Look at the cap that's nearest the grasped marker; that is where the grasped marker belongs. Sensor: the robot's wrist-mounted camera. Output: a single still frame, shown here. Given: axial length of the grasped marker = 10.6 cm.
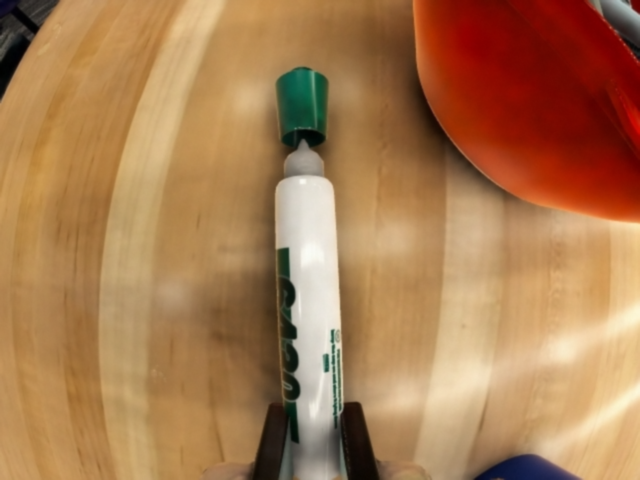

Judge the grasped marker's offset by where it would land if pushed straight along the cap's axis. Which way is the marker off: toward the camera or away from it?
Toward the camera, 2 mm.
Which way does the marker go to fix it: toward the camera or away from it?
Away from the camera, 2 mm.
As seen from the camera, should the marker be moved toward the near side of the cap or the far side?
far
